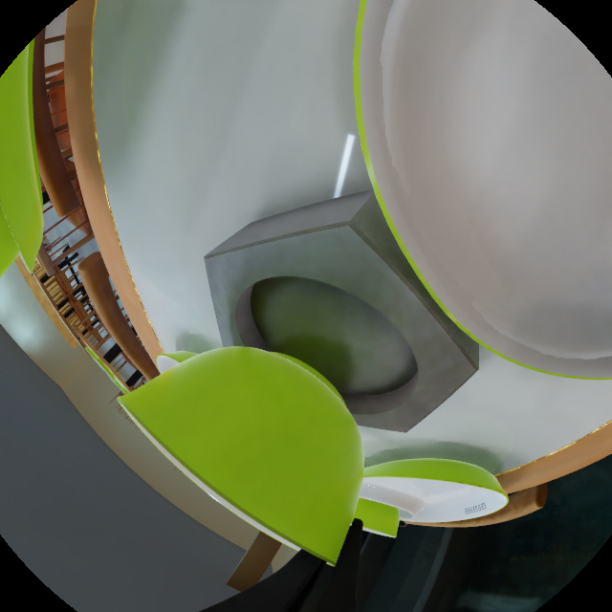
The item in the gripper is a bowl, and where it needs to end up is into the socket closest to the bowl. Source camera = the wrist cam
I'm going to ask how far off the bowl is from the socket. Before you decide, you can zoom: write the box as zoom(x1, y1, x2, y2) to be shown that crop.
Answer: zoom(170, 200, 530, 560)
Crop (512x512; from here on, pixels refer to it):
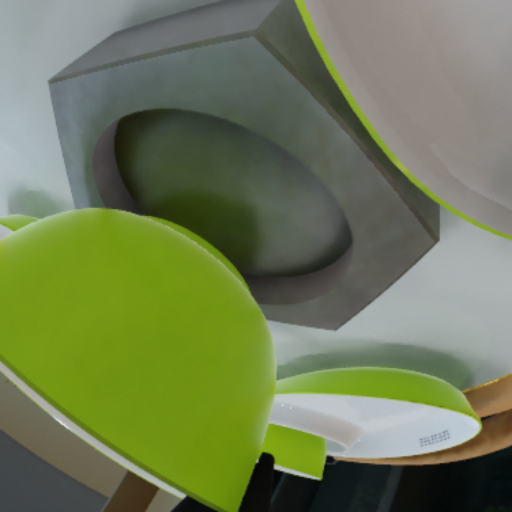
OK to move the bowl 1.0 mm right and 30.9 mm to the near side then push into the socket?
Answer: Not yet. Swing the bowl's back end 6° right and 6° to the far side, pivoting on its leading end. Then make that move, and guide it straight in.
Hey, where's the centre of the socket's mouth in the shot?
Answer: (209, 228)
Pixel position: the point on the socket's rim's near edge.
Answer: (261, 134)
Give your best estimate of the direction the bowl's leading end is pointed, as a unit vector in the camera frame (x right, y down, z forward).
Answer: [0.49, -0.50, 0.71]
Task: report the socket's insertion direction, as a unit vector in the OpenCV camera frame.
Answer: [0.43, -0.61, 0.66]
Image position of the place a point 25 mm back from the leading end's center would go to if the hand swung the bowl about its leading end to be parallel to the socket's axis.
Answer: (144, 335)
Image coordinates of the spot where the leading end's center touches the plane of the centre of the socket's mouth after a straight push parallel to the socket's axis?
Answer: (186, 265)
